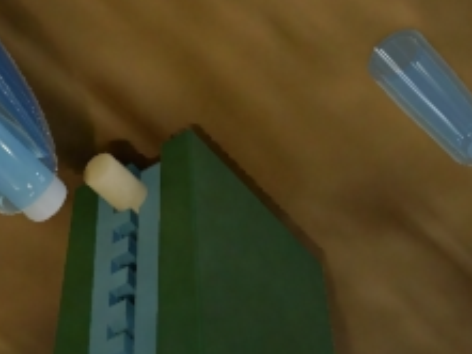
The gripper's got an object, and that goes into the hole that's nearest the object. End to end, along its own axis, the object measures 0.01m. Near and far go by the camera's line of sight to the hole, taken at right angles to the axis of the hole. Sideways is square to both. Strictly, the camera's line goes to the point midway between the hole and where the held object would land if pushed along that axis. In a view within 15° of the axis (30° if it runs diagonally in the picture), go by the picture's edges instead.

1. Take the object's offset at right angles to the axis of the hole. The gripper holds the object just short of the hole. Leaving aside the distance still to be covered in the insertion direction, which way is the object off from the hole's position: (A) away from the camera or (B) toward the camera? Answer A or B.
A

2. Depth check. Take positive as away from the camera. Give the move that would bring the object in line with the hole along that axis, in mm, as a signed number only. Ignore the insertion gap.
-7.9

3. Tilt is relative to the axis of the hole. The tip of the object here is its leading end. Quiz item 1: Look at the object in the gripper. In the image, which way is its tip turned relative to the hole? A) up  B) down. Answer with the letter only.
B

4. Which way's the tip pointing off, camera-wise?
Toward the camera.

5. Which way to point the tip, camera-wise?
Away from the camera.

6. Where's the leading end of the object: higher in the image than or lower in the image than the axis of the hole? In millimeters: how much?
higher, 5.3 mm

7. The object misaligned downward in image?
No
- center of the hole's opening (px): [48, 202]
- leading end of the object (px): [96, 167]
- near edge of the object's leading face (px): [104, 174]
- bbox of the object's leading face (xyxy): [81, 151, 111, 183]
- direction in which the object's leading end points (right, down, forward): [-0.64, -0.52, -0.57]
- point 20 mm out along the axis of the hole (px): [183, 325]
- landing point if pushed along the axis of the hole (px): [57, 130]
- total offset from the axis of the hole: 9.5 mm
